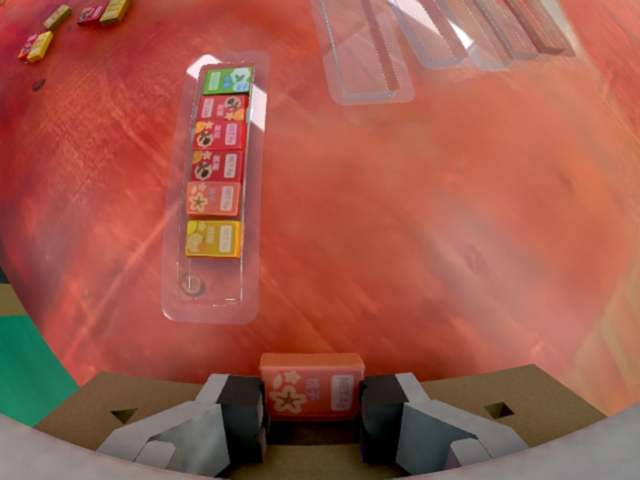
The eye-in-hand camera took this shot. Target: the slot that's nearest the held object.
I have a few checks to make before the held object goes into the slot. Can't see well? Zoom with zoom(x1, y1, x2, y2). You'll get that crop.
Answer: zoom(250, 290, 440, 480)
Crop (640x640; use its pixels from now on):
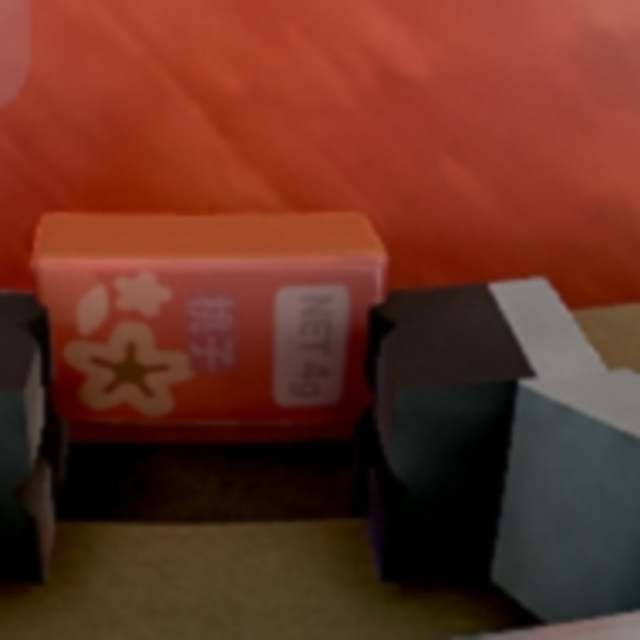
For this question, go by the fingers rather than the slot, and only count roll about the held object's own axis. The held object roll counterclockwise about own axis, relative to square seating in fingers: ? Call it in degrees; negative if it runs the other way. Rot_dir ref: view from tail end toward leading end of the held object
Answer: 0
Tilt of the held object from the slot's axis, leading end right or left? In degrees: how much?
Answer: 0 degrees
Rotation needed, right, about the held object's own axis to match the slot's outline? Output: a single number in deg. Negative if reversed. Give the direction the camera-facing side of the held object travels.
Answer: 0
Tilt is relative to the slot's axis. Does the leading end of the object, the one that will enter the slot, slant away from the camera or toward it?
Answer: away
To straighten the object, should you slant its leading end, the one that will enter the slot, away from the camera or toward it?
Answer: toward
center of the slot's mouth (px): x=207, y=481
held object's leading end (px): x=209, y=410
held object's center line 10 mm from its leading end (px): x=208, y=315
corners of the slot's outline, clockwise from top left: x=34, y=439, x=379, y=435, x=400, y=515, x=16, y=520
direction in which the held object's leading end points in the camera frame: [0.00, 0.98, 0.19]
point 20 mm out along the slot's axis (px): x=204, y=284
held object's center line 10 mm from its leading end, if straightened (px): x=207, y=308
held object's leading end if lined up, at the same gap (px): x=206, y=411
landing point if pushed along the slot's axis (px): x=210, y=479
